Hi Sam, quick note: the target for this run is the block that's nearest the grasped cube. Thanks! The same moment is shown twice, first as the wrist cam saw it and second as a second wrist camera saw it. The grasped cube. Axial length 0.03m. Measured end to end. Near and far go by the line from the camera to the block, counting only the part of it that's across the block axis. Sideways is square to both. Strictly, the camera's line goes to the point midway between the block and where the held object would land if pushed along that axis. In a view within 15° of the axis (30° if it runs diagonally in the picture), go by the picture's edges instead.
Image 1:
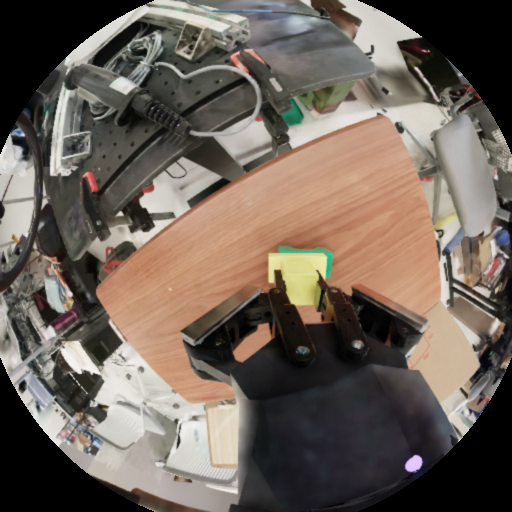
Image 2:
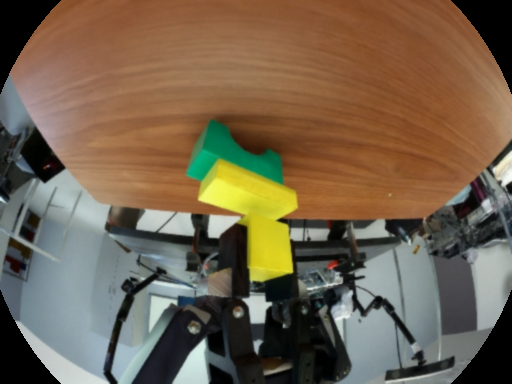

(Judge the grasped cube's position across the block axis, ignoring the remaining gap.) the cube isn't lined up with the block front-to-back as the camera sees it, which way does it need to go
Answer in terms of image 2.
forward, toward the camera

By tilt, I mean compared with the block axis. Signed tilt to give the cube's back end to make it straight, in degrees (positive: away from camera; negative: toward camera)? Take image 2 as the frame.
+5°

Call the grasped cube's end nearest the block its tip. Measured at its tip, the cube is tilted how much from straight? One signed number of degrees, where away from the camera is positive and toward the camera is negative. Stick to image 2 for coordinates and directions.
+5°

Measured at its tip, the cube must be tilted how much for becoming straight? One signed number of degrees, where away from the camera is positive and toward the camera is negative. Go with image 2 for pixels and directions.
-5°

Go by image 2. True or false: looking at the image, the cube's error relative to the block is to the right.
True

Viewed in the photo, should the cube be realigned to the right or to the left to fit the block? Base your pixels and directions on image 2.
Left

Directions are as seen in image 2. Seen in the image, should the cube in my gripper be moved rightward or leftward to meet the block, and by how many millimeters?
Leftward, 4.5 mm
